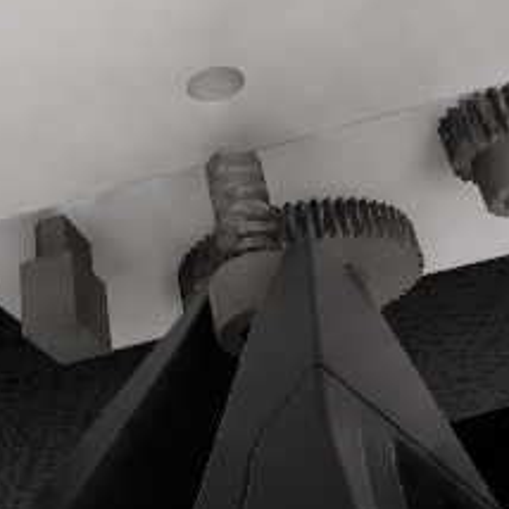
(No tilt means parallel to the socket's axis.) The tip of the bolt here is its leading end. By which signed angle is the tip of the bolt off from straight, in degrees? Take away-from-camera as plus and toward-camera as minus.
+11°
